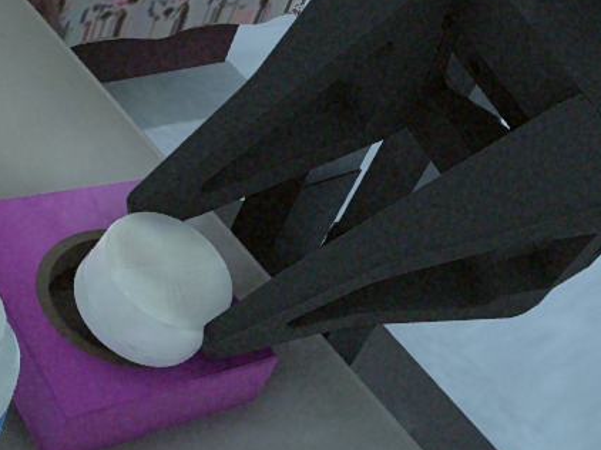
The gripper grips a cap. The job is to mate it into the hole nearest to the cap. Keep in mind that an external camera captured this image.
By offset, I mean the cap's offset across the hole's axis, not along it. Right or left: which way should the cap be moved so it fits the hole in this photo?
left

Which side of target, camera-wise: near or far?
Near.

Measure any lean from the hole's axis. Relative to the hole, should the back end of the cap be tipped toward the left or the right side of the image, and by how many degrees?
Toward the left side, 12 degrees

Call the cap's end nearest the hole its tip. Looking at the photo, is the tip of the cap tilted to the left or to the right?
To the left.

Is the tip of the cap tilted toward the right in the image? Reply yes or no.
no
